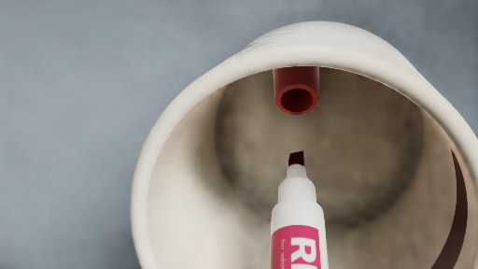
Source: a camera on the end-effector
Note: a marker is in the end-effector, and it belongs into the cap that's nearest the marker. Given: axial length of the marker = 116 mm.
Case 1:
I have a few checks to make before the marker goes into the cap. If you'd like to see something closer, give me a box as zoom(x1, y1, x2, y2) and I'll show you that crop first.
zoom(170, 49, 390, 269)
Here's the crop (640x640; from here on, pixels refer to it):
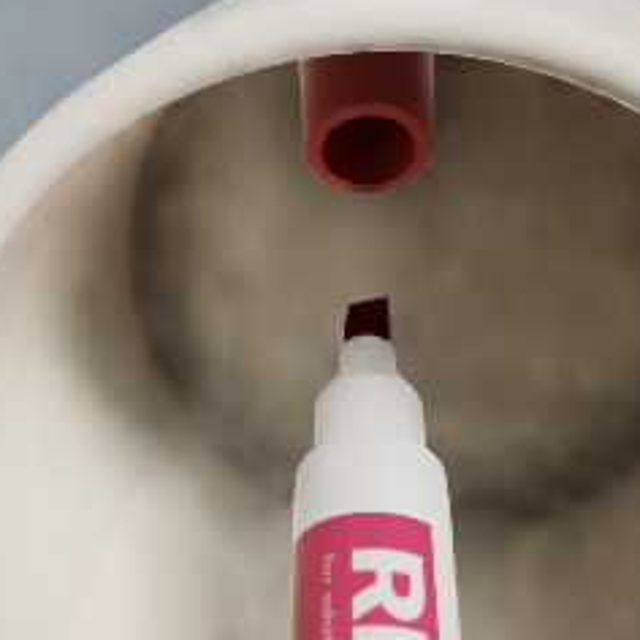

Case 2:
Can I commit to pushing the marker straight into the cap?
No. Tilt the marker's tail end 2 degrees away from the viewer, pivoting on its leading end. Then guide it straight in.

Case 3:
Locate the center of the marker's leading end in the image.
x=370, y=304

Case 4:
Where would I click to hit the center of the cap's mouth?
x=368, y=151

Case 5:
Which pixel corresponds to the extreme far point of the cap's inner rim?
x=370, y=185

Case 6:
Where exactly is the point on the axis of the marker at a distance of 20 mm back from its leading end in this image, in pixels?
x=374, y=442

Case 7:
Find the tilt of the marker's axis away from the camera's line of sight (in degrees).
48 degrees

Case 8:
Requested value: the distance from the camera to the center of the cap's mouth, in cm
17.8 cm

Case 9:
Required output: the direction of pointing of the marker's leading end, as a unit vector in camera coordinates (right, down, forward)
[0.06, -0.72, 0.70]

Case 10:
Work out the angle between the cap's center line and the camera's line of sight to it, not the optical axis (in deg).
44 degrees

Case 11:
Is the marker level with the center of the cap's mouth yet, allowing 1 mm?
no

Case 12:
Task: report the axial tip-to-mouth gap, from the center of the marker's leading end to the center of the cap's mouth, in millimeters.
24.3 mm

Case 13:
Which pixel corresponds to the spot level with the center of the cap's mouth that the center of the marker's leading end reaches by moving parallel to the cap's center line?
x=365, y=161

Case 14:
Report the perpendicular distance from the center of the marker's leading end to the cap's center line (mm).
1.9 mm
